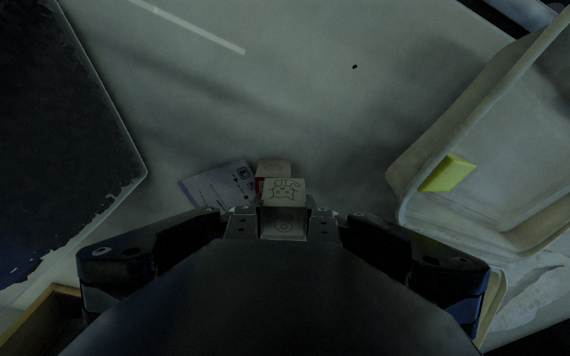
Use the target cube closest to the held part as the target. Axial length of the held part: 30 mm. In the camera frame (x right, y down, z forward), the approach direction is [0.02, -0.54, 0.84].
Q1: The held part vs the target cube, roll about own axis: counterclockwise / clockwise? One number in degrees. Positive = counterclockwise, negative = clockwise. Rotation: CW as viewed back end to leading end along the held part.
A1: 1.0
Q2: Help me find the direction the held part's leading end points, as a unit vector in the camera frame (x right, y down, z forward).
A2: [0.02, -0.61, 0.79]
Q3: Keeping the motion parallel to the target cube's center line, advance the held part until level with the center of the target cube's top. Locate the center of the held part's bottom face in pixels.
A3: (284, 186)
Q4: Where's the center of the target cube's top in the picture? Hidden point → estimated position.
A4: (272, 192)
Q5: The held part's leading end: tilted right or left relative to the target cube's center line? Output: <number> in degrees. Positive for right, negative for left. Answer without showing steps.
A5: -0.6
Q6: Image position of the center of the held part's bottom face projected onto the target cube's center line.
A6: (271, 199)
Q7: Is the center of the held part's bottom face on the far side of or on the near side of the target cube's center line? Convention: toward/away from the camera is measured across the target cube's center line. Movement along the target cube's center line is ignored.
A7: near side
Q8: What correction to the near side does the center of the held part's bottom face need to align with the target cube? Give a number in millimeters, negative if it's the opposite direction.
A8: -7
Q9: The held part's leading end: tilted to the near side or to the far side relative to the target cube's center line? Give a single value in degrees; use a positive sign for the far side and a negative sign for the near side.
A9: -4.6
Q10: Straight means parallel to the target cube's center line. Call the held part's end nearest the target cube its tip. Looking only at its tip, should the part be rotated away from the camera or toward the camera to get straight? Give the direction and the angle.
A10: Away from the camera, 4.6°
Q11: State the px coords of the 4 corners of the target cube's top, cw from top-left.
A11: (254, 177), (290, 178), (289, 206), (256, 205)
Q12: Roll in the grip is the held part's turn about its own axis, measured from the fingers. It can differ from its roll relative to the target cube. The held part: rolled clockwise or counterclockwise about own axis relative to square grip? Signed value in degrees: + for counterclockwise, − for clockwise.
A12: 0.9
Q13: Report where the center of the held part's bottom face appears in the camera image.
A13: (284, 192)
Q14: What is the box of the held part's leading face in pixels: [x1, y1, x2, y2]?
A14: [264, 177, 304, 206]
